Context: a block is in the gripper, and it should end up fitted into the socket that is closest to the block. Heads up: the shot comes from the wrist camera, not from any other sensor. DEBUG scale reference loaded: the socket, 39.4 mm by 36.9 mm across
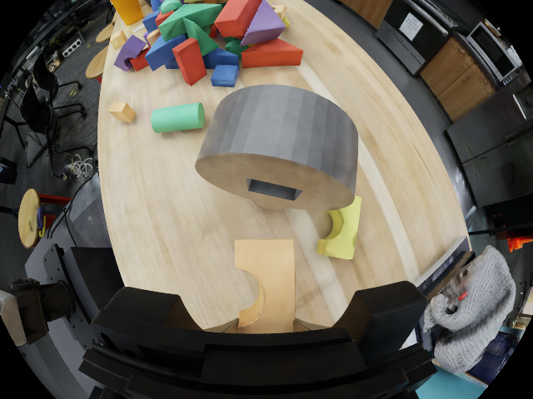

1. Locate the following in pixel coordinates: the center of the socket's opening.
x=272, y=190

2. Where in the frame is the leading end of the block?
x=262, y=239

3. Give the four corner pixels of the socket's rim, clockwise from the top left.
x=245, y=177, x=303, y=190, x=293, y=201, x=248, y=190

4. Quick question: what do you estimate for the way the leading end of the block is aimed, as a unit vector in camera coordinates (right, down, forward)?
[-0.02, -0.98, 0.21]

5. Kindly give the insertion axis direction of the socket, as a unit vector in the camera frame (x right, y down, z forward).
[0.22, -0.96, 0.20]

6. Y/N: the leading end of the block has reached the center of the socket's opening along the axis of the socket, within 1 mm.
No

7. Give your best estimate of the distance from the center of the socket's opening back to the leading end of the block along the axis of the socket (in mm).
37.0 mm

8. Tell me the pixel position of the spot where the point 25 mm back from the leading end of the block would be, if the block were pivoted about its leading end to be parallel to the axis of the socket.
x=254, y=272

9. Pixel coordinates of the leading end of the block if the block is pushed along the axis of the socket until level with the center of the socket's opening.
x=273, y=190

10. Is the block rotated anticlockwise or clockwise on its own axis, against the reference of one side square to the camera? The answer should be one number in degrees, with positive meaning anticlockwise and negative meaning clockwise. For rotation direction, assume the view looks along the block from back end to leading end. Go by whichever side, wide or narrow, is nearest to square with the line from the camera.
-6

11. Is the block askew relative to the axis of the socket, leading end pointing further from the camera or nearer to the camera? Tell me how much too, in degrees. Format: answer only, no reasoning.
Further, 1°

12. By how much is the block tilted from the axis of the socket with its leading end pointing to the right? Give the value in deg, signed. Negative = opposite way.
-13

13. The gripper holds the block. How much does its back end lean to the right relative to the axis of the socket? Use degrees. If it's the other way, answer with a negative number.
13

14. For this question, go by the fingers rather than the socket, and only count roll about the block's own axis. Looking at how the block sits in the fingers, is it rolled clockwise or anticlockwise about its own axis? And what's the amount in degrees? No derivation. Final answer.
Clockwise, 6°

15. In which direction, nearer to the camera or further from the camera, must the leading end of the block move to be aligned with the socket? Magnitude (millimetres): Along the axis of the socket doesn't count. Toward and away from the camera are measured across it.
Unclear from this view: somewhere between 10.0 mm nearer and 3.0 mm further. A closer look or another angle would help.
